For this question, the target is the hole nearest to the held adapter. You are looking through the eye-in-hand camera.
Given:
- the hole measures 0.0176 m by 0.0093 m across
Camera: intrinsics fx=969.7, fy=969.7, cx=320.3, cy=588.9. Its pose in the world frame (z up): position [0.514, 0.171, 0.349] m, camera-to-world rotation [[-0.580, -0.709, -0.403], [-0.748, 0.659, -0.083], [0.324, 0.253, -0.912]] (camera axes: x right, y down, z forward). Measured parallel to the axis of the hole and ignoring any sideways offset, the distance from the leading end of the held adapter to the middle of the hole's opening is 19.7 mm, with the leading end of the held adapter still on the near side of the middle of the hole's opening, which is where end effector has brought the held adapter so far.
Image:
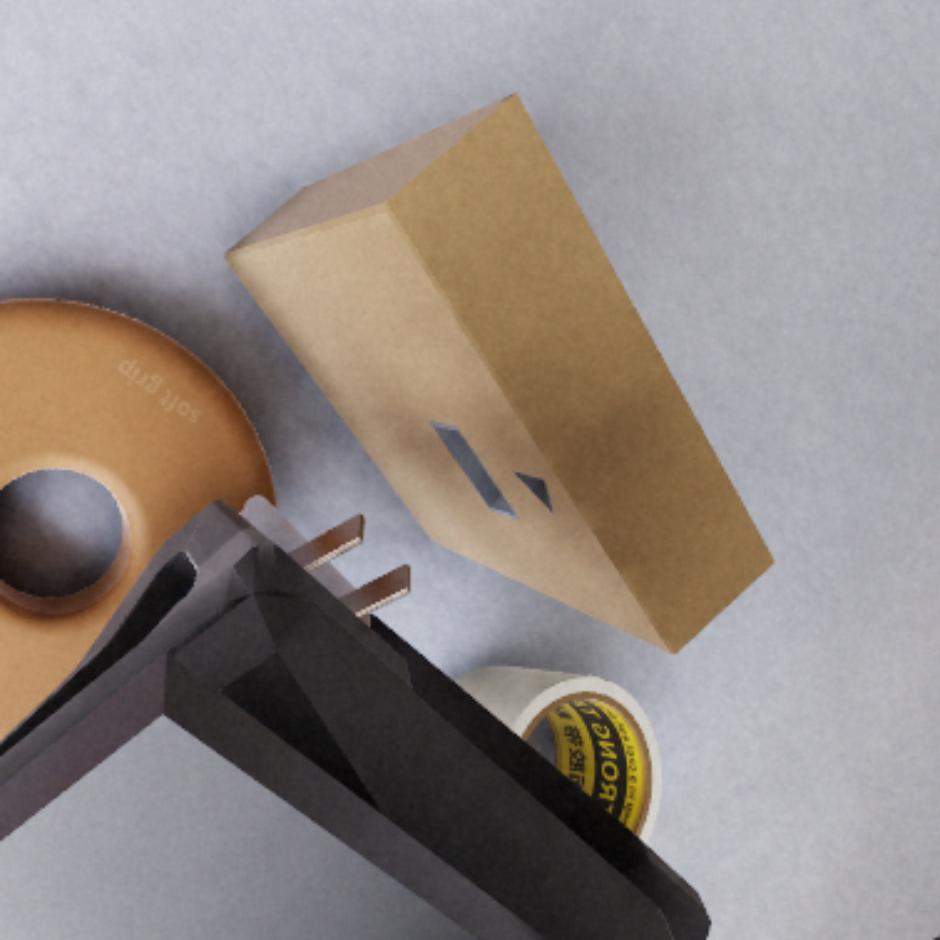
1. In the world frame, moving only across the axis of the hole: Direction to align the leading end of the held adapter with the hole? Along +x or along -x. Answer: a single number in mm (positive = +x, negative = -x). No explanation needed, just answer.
0
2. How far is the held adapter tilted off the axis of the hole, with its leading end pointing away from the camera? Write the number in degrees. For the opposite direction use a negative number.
-32
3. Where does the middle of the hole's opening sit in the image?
(474, 470)
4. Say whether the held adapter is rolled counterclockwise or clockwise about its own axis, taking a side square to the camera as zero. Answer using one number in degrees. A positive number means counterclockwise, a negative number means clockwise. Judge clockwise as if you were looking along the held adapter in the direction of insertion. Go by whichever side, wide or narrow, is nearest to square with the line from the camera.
-35
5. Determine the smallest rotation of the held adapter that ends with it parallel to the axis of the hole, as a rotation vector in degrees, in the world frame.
[35, 0, -1]
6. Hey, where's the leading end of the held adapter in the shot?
(386, 552)
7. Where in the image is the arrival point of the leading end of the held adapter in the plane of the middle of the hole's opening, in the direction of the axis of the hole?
(477, 472)
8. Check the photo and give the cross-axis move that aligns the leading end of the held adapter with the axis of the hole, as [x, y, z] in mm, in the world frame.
[0.3, 0.0, -0.6]
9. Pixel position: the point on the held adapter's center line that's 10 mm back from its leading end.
(337, 578)
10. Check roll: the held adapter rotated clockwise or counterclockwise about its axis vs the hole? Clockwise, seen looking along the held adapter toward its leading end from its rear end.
Clockwise
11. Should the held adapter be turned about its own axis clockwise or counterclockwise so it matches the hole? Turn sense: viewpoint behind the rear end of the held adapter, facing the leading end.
Counterclockwise
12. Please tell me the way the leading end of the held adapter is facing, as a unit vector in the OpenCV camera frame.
[0.79, -0.41, -0.46]
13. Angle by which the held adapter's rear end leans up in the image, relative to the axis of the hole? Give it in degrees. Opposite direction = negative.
13
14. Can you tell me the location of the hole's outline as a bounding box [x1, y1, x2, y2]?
[433, 425, 516, 516]
